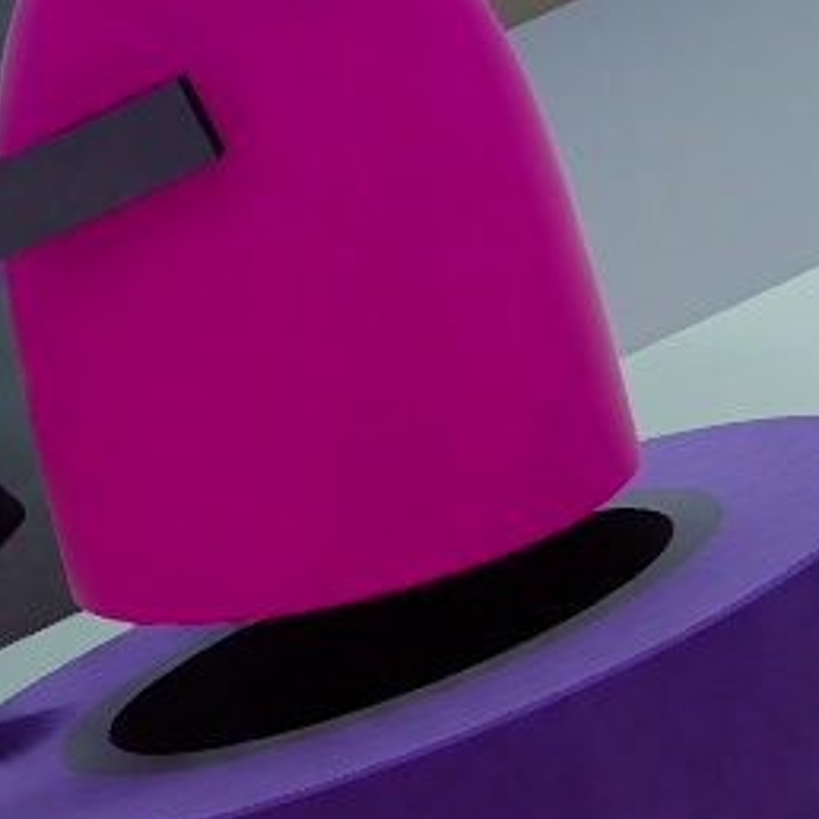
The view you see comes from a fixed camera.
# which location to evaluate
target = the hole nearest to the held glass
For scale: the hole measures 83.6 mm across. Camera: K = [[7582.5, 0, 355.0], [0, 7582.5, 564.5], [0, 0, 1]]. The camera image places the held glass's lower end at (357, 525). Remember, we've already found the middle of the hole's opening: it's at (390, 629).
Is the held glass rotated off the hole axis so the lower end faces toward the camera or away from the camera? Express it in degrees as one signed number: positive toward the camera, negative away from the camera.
-3

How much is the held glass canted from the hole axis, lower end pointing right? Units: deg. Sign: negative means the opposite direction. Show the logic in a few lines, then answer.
Lower end at (357, 525)
50 mm back along its center line: (270, 180)
If it were straight, that would be at (228, 190)
The difference has a component of 42.6 px right
At about 7.33 px/mm, that's 42.6 / 7.33 = 5.8 mm
Its top leans asin(5.8 / 50) = 7° that way, so its lower end points left
=> -7

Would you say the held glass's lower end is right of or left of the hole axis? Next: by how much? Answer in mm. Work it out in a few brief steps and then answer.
Lower end at (357, 525), hole at (390, 629)
Gap along the axis ≈ 15.5 mm
Pushed straight in, it lands at (396, 628)
Its miss has a component of 5.7 px right
Scale that way ≈ 7.23 px/mm
Offset = 5.7 / 7.23 = 0.8 mm
=> Right, 0.8 mm
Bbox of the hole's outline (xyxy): [108, 508, 674, 754]
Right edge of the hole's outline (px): (672, 520)
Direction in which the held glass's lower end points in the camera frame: [0.24, 0.94, 0.25]
